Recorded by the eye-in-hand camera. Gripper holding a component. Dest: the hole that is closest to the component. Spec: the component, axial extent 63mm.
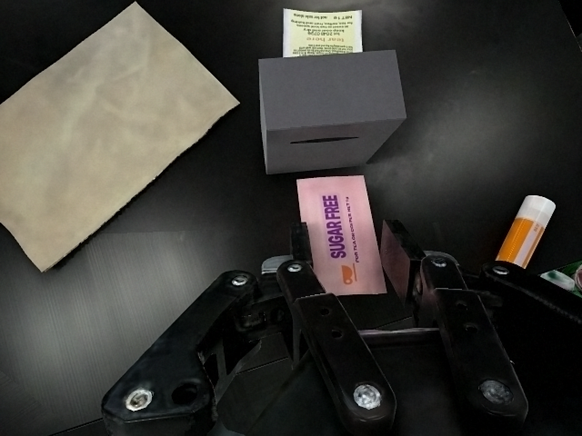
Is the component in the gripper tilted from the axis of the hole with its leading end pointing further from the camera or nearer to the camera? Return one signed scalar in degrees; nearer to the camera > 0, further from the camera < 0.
-18
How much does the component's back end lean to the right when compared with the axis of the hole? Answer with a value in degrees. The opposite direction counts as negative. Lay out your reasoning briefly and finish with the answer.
Leading end at (330, 176)
50 mm back along its center line: (344, 269)
If it were straight, that would be at (343, 274)
The difference has a component of 1.6 px to the right
At about 2.11 px/mm, that's 1.6 / 2.11 = 0.8 mm
Its back end leans asin(0.8 / 50) = 1° that way, so its leading end points to the left
Answer: 1
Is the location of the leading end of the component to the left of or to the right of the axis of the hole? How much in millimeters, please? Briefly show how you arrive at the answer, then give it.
Leading end at (330, 176), hole at (326, 140)
Gap along the axis ≈ 19.8 mm
Pushed straight in, it lands at (325, 140)
Its miss has a component of 1.3 px to the left
Scale that way ≈ 1.93 px/mm
Offset = 1.3 / 1.93 = 0.7 mm
Answer: left, 0.7 mm
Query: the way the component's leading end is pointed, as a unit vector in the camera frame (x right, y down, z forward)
[-0.08, -0.89, 0.44]
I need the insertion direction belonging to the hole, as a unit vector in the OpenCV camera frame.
[-0.12, -0.98, 0.14]
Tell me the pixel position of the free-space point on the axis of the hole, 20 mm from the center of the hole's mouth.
(331, 177)
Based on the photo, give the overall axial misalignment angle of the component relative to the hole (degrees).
18°
